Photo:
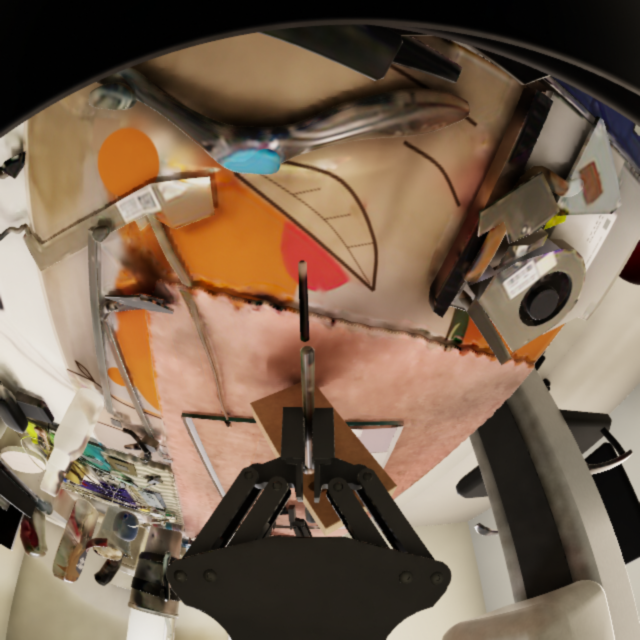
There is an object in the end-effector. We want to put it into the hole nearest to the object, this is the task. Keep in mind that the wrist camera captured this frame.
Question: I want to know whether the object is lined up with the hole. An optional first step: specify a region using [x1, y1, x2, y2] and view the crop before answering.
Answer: [270, 420, 370, 520]
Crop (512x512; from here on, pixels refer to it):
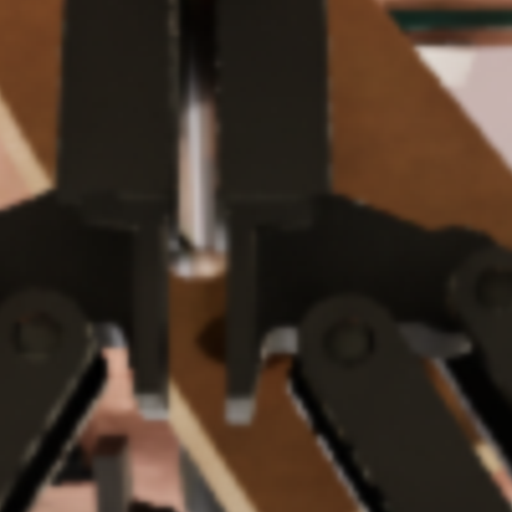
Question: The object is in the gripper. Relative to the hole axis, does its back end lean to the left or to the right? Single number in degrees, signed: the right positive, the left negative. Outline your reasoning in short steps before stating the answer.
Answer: Leading end at [199, 241]
30 mm back along its center line: [192, 68]
If it were straight, that would be at [191, 77]
The difference has a component of 0.8 px to the right
At about 12.62 px/mm, that's 0.8 / 12.62 = 0.1 mm
Its back end leans asin(0.1 / 30) = 0° that way
Answer: 0
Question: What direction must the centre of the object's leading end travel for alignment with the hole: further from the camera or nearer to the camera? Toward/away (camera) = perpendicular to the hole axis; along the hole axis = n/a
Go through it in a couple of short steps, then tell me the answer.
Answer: Leading end at [199, 241], hole at [249, 318]
Gap along the axis ≈ 27.5 mm
Pushed straight in, it lands at [204, 350]
Its miss has a component of 31.4 px nearer to the camera
Scale that way ≈ 8.19 px/mm
Offset = 31.4 / 8.19 = 3.8 mm
Answer: further
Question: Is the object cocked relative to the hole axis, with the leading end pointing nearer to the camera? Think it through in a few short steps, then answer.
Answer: Leading end at [199, 241]
30 mm back along its center line: [192, 68]
If it were straight, that would be at [191, 77]
The difference has a component of 8.9 px further from the camera
At about 10.47 px/mm, that's 8.9 / 10.47 = 0.9 mm
Its back end leans asin(0.9 / 30) = 2° that way, so its leading end points nearer to the camera
Answer: yes
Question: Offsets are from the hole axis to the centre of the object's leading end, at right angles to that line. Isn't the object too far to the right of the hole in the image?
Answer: No
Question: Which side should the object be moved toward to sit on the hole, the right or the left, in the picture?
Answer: right
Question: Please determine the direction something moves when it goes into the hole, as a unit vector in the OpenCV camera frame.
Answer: [-0.01, 0.79, 0.61]
